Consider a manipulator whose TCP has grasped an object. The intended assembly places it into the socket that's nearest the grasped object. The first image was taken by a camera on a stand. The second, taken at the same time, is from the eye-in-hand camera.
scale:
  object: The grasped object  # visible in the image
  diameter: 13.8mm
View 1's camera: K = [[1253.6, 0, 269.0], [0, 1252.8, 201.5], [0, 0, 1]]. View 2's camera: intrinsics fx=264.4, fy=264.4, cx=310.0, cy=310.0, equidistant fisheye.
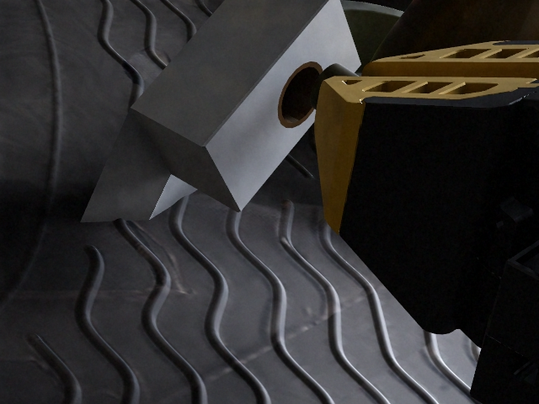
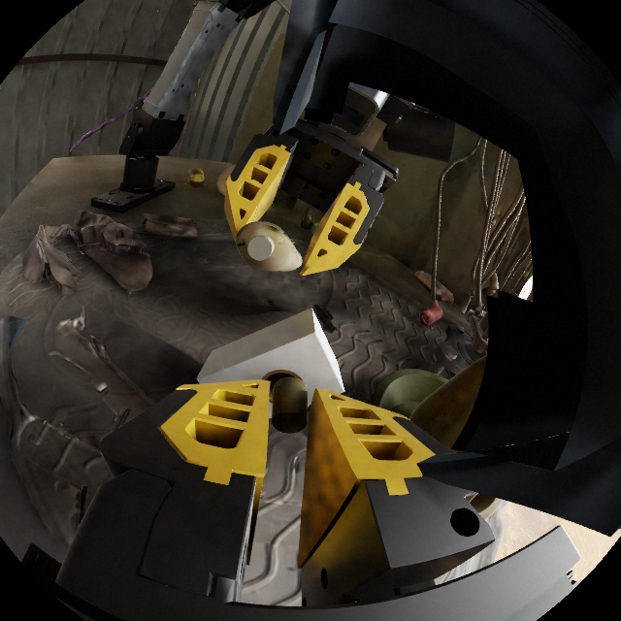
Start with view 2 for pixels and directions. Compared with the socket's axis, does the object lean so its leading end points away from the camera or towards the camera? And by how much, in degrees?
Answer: towards, 5°
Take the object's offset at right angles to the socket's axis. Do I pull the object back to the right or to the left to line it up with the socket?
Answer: left
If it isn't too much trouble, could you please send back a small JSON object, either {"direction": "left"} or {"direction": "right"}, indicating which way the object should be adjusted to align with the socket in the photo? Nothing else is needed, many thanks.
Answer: {"direction": "left"}
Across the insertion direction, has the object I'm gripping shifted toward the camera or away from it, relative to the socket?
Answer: It has shifted toward the camera.
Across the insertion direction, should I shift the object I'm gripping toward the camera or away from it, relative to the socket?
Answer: I should shift it away from the camera.
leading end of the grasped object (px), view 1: (325, 85)
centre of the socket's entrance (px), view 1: (301, 95)
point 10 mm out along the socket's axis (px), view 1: (329, 109)
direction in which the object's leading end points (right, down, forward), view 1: [-0.74, -0.49, 0.45]
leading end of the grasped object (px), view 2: (290, 389)
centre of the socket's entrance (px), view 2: (282, 388)
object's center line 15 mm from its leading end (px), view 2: (289, 417)
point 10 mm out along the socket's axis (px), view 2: (280, 403)
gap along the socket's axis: 0.5 cm
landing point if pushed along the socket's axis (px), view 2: (290, 381)
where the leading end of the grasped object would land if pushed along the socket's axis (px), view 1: (310, 78)
